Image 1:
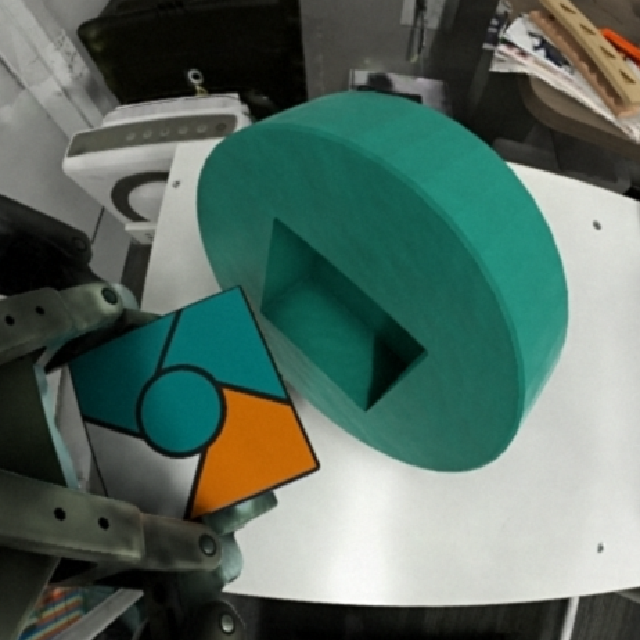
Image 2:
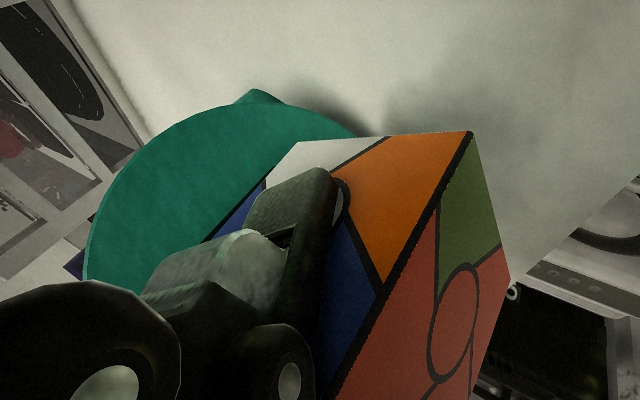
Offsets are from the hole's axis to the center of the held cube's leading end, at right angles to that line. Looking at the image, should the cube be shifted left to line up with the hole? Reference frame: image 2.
No

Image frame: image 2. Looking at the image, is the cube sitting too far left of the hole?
Yes

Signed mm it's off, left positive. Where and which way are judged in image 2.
1.1 mm

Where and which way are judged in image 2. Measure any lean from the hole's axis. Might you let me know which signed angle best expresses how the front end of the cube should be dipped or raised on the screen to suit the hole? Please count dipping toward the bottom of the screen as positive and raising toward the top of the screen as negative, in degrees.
+8°

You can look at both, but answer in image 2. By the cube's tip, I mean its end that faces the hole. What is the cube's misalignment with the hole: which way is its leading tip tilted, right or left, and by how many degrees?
Left, 22 degrees

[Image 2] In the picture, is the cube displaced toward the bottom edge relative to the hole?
No

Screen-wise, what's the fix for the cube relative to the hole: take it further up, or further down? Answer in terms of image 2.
Take it further down on the screen.

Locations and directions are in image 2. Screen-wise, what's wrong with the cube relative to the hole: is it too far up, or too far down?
It's too far up on the screen.
